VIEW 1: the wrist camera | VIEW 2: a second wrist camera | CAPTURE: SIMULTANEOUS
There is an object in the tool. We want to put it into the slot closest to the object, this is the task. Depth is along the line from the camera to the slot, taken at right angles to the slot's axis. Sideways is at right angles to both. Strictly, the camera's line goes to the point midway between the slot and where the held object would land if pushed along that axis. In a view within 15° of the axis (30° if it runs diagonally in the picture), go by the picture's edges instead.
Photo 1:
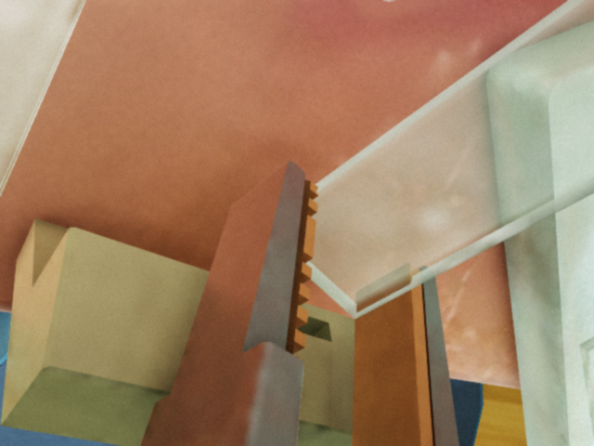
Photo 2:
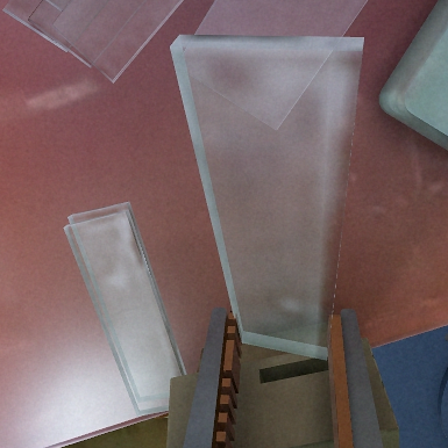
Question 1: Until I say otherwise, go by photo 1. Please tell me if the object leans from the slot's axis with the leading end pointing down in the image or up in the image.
Up
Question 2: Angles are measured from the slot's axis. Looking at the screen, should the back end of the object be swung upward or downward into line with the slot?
upward
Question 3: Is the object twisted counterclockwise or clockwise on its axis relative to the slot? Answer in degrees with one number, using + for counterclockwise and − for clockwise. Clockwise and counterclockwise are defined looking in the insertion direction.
-20.8
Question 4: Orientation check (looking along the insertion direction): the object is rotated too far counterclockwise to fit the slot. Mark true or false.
False
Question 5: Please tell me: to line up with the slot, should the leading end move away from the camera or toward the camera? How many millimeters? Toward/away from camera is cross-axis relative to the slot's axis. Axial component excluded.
Away, 1.8 mm
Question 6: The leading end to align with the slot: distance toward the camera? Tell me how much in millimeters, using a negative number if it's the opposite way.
-1.8
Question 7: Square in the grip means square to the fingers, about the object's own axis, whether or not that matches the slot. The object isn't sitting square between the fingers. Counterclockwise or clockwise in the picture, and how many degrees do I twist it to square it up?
Counterclockwise, 11.1°
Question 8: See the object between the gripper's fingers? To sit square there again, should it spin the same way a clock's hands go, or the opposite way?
It should spin the opposite way to a clock's hands, by 11.1°.
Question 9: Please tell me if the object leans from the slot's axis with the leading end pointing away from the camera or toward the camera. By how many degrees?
Toward, 0.6°
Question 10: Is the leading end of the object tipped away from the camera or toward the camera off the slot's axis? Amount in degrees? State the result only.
Toward, 0.6°
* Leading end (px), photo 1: [311, 271]
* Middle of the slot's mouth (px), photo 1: [278, 316]
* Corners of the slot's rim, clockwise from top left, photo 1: [221, 288], [328, 322], [331, 341], [221, 308]
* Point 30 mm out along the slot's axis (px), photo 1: [371, 229]
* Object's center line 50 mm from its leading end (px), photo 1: [550, 120]
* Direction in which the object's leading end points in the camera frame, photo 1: [-0.68, 0.48, 0.56]
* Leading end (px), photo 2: [283, 345]
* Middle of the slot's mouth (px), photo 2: [300, 368]
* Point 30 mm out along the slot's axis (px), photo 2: [283, 314]
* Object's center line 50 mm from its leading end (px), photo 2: [275, 235]
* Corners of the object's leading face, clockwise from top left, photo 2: [243, 331], [328, 348], [327, 360], [239, 342]
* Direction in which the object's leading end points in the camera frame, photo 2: [0.10, 0.68, 0.73]
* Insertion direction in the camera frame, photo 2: [0.24, 0.72, 0.65]
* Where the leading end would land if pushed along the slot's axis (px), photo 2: [292, 369]
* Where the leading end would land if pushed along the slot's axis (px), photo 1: [267, 312]
